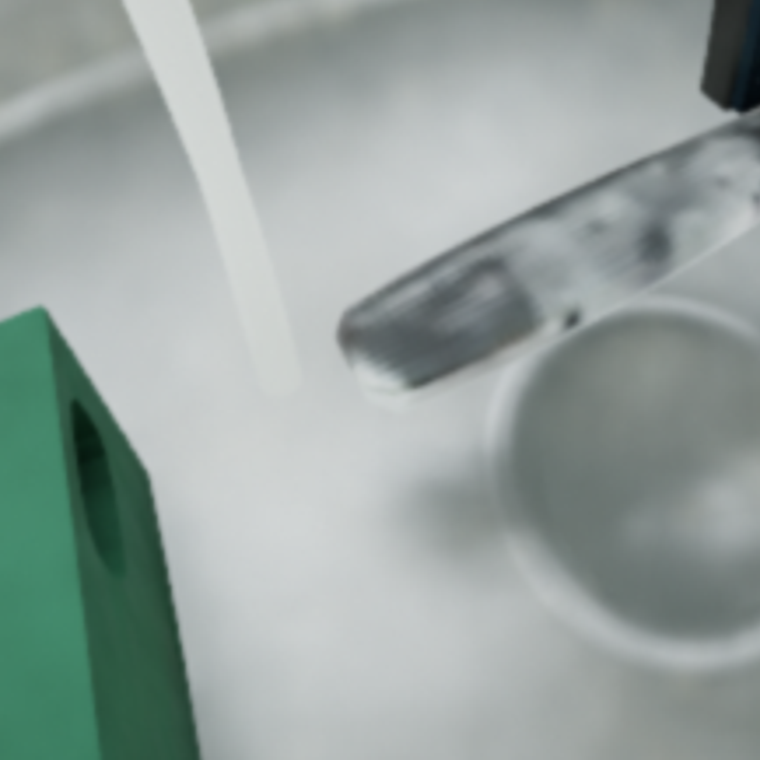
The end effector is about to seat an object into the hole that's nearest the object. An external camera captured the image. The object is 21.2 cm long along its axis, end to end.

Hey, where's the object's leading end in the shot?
[351, 368]

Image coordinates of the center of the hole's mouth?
[98, 487]

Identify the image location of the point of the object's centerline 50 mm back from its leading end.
[677, 204]

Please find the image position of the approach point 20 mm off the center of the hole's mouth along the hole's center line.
[278, 427]

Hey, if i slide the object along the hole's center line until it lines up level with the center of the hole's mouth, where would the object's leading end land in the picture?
[109, 451]

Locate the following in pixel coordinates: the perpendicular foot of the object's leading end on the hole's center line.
[374, 394]

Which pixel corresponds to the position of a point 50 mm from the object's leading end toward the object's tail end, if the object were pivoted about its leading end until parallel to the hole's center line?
[689, 250]

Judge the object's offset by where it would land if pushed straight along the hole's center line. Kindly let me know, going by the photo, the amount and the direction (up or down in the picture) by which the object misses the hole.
Up, 3.5 mm

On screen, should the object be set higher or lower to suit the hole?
lower

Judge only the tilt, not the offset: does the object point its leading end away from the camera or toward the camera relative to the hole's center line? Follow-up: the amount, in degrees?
Away, 2°

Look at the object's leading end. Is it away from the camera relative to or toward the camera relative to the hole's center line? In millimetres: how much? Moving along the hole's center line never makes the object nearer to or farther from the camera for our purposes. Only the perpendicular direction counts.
Away, 11.3 mm

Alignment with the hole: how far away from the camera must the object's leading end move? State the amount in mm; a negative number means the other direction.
-11.3

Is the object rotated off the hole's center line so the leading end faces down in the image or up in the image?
Down
